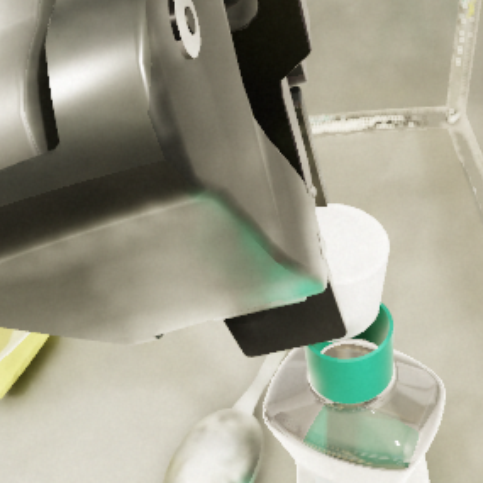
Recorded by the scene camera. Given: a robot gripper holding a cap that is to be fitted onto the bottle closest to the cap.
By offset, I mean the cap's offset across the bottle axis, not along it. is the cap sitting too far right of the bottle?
no
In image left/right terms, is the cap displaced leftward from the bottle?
Yes
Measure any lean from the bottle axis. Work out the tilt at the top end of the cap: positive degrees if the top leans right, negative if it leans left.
+7°
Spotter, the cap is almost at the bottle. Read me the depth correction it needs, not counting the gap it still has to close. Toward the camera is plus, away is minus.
+4.9 mm
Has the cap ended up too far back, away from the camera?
Yes
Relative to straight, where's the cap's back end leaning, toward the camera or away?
It's leaning toward the camera.
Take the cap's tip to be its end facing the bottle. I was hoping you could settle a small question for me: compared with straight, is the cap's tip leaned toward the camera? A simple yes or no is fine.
No
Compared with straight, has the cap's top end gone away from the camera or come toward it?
Toward
